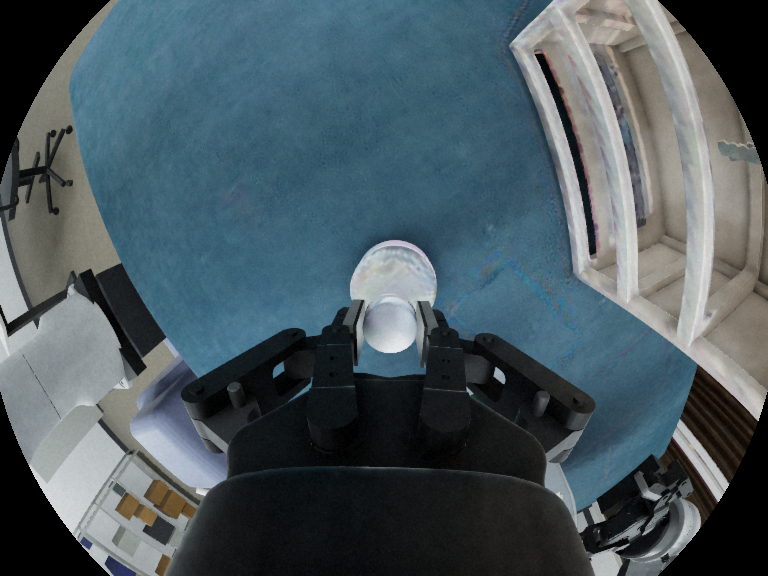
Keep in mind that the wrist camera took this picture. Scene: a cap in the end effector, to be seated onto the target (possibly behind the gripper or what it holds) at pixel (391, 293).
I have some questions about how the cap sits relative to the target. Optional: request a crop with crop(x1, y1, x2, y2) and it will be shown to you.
crop(320, 220, 470, 370)
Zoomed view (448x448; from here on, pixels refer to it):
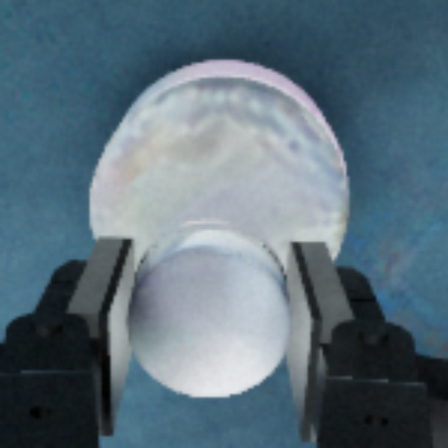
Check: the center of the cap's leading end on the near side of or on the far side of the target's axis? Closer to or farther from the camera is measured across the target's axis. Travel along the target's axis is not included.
far side
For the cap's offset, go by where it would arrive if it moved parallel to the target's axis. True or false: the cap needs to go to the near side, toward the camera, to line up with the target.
True
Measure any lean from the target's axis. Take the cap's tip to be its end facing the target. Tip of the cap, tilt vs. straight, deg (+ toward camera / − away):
-5°
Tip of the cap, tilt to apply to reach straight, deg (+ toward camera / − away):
5°
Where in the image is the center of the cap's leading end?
[210, 287]
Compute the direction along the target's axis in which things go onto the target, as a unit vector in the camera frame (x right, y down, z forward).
[0.04, -0.37, 0.93]
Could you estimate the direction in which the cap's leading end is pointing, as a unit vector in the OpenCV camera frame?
[0.04, -0.28, 0.96]
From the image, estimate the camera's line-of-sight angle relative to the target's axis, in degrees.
23
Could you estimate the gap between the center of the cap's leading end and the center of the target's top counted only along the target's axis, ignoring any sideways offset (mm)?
26
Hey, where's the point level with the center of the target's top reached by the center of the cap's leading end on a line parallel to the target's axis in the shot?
[212, 236]
